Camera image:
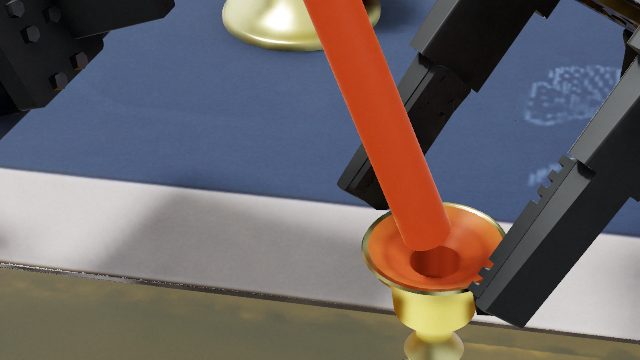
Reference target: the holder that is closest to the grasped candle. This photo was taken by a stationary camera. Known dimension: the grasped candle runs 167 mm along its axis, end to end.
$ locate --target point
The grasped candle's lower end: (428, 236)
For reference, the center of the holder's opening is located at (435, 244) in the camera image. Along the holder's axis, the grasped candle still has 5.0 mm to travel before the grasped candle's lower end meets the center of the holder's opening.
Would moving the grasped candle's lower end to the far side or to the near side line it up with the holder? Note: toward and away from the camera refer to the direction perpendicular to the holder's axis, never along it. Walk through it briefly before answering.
Lower end at (428, 236), holder at (435, 244)
Gap along the axis ≈ 5.0 mm
Pushed straight in, it lands at (428, 253)
Its miss has a component of 9.2 px to the near side
Scale that way ≈ 2.65 px/mm
Offset = 9.2 / 2.65 = 3.5 mm
=> far side

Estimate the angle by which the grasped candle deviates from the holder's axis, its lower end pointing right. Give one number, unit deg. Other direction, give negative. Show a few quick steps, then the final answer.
Lower end at (428, 236)
50 mm back along its center line: (354, 54)
If it were straight, that would be at (431, 47)
The difference has a component of 77.6 px left
At about 4.75 px/mm, that's 77.6 / 4.75 = 16.3 mm
Its rear end leans asin(16.3 / 50) = 19° that way, so its lower end points right
=> +19

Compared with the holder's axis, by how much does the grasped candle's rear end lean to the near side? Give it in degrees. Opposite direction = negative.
-2
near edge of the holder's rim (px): (435, 286)
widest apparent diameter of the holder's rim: 131 px
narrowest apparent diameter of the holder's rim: 80 px
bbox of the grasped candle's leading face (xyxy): [405, 220, 452, 252]
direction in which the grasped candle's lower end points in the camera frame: [0.36, 0.79, 0.49]
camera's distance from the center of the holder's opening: 30.6 cm
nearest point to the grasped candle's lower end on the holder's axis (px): (436, 227)
